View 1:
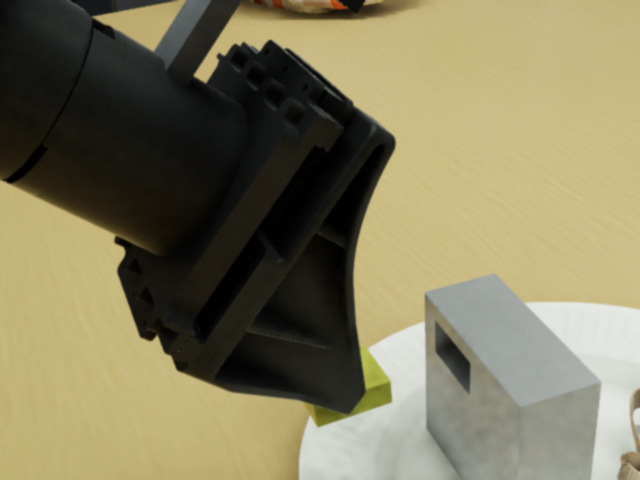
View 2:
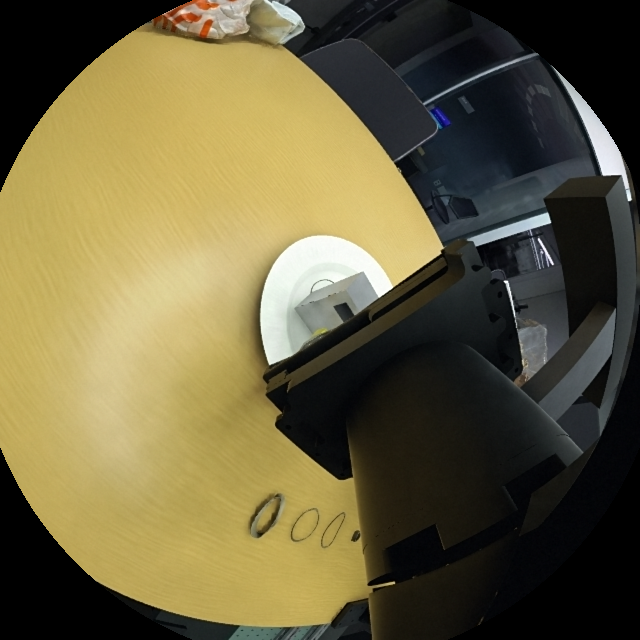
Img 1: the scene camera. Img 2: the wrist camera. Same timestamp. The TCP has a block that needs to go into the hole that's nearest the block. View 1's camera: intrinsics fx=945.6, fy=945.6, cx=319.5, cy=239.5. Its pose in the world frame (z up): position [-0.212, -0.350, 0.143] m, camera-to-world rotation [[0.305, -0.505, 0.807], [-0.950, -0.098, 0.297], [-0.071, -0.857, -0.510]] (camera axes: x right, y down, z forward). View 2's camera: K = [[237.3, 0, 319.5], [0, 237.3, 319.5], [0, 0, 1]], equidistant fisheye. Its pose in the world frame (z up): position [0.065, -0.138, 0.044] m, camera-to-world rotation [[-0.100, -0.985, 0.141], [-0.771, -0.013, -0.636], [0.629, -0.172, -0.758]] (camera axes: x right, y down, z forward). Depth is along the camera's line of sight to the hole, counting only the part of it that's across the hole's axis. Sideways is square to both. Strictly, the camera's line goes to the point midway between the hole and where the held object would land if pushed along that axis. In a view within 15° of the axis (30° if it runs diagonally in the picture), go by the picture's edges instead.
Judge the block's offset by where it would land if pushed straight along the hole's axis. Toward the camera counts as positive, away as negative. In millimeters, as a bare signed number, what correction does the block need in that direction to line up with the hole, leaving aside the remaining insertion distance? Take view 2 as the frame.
-2.1
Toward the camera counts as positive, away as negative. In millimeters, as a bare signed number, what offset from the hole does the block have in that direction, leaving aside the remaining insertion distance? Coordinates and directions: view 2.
2.1
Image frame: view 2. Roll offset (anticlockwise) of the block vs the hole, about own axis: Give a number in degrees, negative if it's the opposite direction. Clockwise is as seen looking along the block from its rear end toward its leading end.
2
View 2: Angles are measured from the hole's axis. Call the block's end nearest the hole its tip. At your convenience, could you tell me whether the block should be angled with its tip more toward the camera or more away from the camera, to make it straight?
Away
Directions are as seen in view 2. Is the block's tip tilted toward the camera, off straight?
Yes.
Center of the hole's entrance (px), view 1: (452, 357)
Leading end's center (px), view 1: (378, 373)
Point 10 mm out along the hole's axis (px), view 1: (429, 363)
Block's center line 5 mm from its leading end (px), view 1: (367, 376)
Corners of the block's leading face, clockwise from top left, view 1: (364, 344), (391, 380), (393, 403), (367, 366)
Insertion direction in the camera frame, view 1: [0.94, -0.23, 0.26]
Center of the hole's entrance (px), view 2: (348, 318)
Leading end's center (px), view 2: (330, 341)
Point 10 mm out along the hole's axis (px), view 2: (343, 325)
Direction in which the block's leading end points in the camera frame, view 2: [0.56, -0.61, 0.56]
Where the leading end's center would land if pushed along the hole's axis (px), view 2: (349, 317)
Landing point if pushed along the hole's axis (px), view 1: (451, 352)
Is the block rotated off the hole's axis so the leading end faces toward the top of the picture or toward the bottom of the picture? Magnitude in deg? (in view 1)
Up, 2°
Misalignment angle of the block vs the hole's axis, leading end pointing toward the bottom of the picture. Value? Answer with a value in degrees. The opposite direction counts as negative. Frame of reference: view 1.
-2
